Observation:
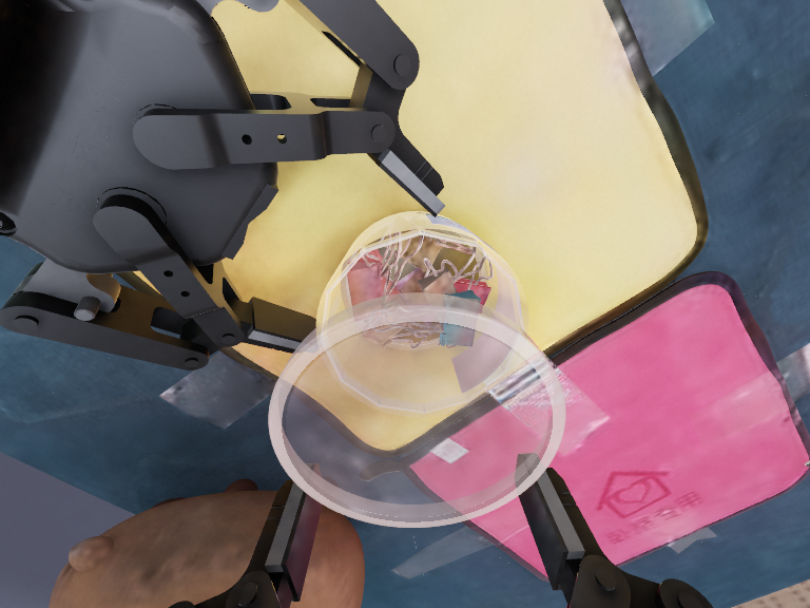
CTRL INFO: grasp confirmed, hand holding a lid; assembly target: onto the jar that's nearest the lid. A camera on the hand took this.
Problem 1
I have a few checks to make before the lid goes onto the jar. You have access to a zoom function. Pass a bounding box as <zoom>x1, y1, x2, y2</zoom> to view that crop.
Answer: <zoom>220, 140, 630, 550</zoom>
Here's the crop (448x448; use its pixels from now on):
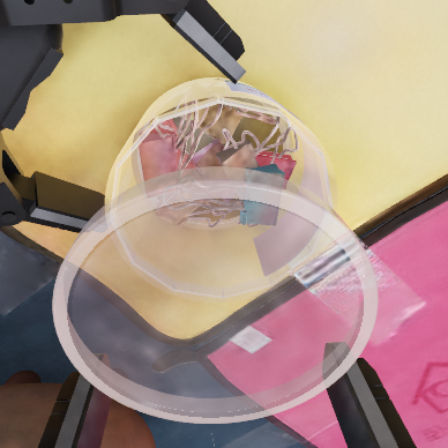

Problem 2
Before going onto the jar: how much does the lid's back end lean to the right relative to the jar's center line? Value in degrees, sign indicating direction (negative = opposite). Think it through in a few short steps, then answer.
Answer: Leading end at (214, 304)
10 mm back along its center line: (215, 328)
If it were straight, that would be at (216, 328)
The difference has a component of 0.6 px to the left
At about 3.25 px/mm, that's 0.6 / 3.25 = 0.2 mm
Its back end leans asin(0.2 / 10) = 1° that way, so its leading end points to the right
Answer: -1

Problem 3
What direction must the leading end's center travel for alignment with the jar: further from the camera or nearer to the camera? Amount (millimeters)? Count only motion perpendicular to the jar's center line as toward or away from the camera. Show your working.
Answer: Leading end at (214, 304), jar at (221, 212)
Gap along the axis ≈ 33.1 mm
Pushed straight on, it lands at (209, 245)
Its miss has a component of 31.1 px further from the camera
Scale that way ≈ 2.03 px/mm
Offset = 31.1 / 2.03 = 15.3 mm
Answer: 15.3 mm nearer
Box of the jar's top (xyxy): [110, 102, 331, 297]
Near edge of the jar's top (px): (209, 102)
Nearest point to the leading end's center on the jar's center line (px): (230, 265)
